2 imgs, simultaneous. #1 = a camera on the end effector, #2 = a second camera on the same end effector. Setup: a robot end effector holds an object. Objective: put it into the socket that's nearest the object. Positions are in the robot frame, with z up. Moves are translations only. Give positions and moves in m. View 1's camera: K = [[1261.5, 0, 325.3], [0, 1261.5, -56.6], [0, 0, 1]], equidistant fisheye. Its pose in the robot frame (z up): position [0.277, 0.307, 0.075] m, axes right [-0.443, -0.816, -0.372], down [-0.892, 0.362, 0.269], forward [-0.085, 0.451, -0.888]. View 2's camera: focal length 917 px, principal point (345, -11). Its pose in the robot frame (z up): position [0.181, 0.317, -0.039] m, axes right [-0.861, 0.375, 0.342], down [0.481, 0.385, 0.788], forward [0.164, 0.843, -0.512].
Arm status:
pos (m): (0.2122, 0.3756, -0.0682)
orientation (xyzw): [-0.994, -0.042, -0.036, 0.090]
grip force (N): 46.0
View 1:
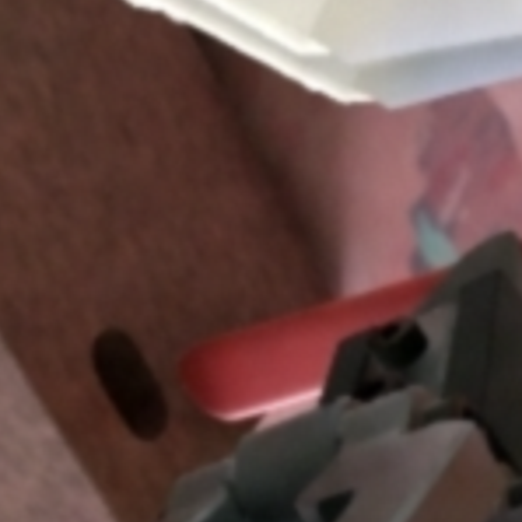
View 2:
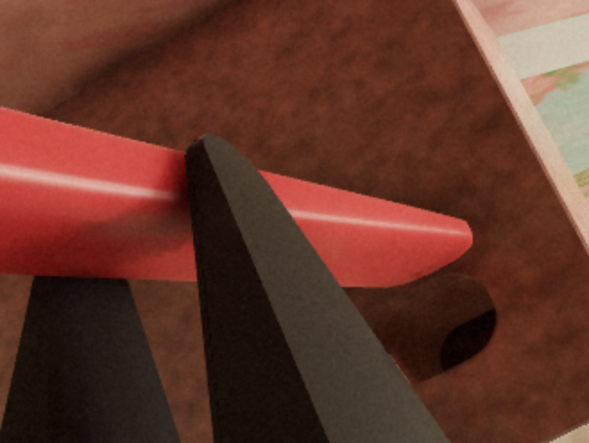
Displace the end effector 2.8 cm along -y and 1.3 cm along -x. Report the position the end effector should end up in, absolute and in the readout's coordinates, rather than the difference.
(0.1992, 0.3476, -0.0682)
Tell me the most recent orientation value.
[-0.994, -0.042, -0.036, 0.090]
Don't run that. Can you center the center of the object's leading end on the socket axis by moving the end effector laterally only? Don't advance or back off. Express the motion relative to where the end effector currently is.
(0.0064, 0.0000, 0.0070)
